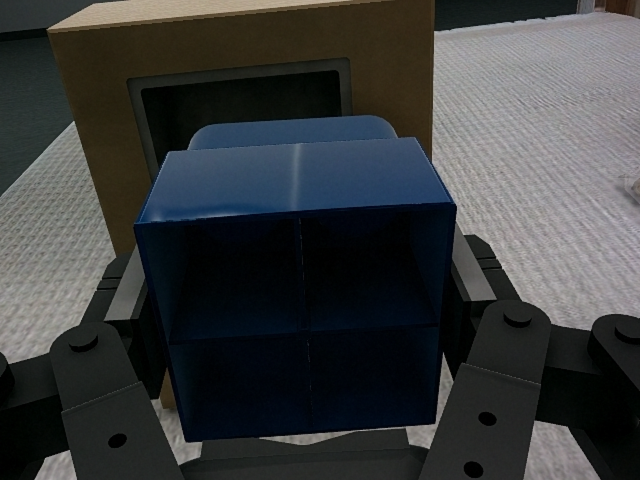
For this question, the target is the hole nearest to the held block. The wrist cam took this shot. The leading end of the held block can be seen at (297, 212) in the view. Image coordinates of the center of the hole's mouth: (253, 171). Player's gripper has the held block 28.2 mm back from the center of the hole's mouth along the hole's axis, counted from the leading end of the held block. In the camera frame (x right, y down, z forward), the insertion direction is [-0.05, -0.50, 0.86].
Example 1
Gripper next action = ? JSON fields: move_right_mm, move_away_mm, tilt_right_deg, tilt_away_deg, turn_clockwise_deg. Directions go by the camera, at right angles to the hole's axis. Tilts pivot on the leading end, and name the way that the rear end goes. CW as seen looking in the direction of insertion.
{"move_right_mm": -14.9, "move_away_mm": -0.9, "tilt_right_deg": 0, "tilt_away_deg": -1, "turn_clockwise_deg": -2}

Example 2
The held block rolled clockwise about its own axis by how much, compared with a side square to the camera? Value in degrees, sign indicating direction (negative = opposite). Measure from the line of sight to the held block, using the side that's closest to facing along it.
-1
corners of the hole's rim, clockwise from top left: (139, 88), (338, 69), (349, 241), (180, 257)
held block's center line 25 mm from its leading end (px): (299, 256)
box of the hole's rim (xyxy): [139, 69, 349, 257]
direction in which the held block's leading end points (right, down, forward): [-0.05, -0.51, 0.86]
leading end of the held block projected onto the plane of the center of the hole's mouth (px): (296, 175)
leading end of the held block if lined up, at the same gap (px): (249, 208)
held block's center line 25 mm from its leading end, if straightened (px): (300, 255)
